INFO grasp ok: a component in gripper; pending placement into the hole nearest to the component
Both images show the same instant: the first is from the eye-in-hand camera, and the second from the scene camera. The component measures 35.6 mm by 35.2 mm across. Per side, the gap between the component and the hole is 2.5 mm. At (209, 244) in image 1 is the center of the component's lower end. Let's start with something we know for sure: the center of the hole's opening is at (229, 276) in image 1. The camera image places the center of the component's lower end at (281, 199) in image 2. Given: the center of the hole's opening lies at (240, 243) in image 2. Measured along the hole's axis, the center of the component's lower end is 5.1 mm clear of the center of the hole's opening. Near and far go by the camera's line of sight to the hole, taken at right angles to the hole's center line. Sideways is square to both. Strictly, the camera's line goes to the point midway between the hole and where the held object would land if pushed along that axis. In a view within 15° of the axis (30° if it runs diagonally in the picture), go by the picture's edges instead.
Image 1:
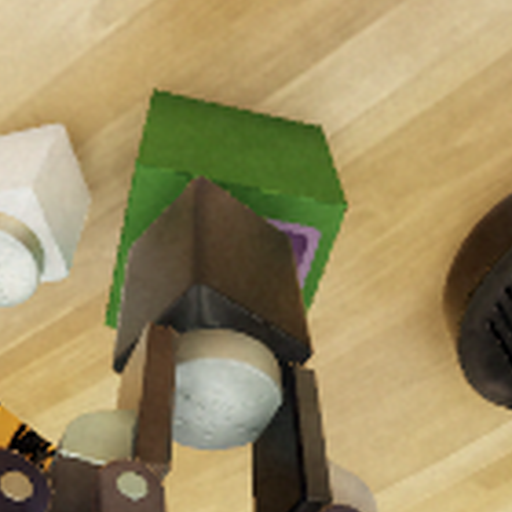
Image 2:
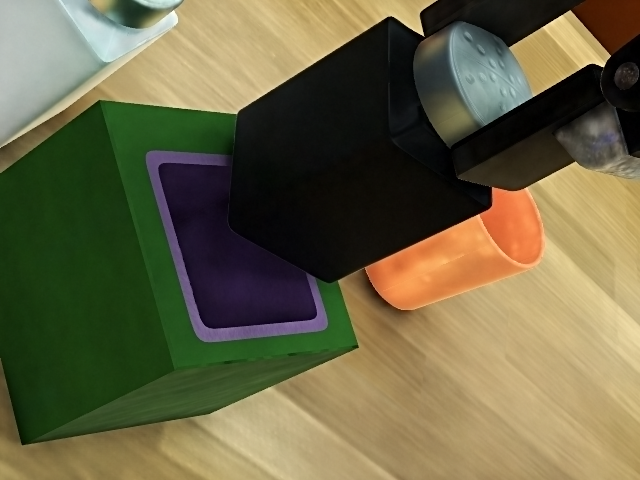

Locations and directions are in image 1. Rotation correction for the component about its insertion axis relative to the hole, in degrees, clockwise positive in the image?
-26
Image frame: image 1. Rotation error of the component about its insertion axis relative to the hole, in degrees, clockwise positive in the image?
+26
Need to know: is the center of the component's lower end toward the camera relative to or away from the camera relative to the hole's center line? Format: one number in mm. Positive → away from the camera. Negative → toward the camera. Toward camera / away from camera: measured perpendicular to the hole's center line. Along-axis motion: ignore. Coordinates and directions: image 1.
-15.2
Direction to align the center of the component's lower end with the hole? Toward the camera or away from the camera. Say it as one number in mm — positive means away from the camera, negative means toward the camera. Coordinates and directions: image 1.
15.2
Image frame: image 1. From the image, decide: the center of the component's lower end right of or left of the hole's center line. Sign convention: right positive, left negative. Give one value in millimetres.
-6.1
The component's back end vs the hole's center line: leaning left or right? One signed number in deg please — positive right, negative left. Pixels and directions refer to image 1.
1
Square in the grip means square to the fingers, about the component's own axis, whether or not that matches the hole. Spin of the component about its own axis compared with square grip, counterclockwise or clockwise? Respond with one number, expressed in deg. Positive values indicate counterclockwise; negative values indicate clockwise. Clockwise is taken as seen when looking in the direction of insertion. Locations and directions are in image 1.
-17
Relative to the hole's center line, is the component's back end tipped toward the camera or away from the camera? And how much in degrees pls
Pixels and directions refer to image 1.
0°
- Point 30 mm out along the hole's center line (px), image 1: (232, 339)
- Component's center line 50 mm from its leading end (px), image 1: (212, 362)
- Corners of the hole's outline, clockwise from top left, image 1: (178, 209), (311, 235), (276, 333), (153, 312)
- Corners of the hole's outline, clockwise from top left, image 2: (154, 161), (273, 168), (320, 319), (203, 330)
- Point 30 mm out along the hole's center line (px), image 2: (331, 192)
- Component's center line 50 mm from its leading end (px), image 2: (439, 112)
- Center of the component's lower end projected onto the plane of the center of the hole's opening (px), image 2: (267, 207)
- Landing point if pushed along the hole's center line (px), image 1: (209, 235)
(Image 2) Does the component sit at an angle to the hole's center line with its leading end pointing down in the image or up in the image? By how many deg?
Up, 1°
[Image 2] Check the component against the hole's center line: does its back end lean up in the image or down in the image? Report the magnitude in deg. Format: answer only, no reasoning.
Down, 1°
